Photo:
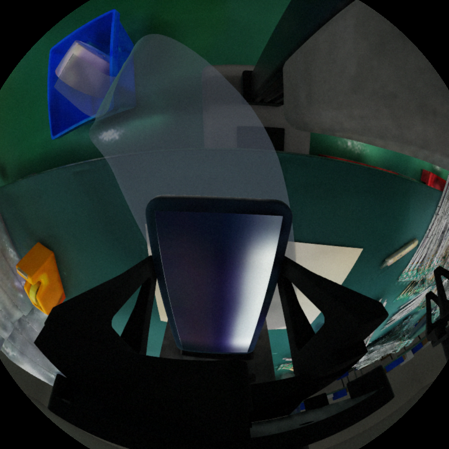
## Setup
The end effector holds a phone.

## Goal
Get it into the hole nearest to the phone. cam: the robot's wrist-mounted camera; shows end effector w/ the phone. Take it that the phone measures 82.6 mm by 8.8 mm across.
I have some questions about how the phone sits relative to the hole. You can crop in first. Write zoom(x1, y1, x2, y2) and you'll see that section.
zoom(130, 150, 370, 390)
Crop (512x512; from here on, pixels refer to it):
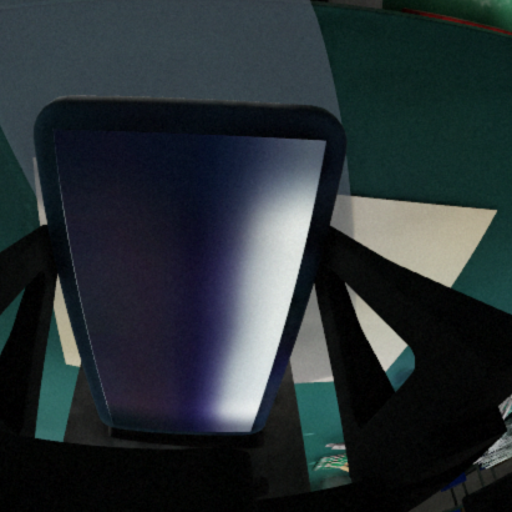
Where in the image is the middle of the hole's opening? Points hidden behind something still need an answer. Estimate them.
(188, 436)
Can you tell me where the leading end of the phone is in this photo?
(181, 428)
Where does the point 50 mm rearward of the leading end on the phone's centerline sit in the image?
(182, 381)
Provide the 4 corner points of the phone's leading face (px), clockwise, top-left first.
(113, 416), (251, 423), (252, 435), (111, 429)
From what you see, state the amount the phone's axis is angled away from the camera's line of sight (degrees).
25°
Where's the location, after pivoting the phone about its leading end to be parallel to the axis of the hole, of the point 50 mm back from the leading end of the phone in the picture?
(198, 388)
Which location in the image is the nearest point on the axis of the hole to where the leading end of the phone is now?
(191, 429)
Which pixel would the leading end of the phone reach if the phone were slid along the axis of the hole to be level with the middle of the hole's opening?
(178, 435)
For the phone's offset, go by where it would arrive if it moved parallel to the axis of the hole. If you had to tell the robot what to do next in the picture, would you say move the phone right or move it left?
I'd say move it right.
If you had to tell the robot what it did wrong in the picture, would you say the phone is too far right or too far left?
I'd say it's too far left.
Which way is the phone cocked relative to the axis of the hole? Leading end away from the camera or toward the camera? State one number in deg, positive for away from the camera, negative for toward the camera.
-1
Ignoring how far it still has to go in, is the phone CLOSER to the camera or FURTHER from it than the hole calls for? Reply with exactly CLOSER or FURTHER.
CLOSER
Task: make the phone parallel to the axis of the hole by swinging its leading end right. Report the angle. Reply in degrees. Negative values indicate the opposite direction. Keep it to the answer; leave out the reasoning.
-8
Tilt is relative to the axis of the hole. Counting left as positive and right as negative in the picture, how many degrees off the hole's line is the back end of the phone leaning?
8°
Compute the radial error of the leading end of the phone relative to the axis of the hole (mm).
5.1 mm
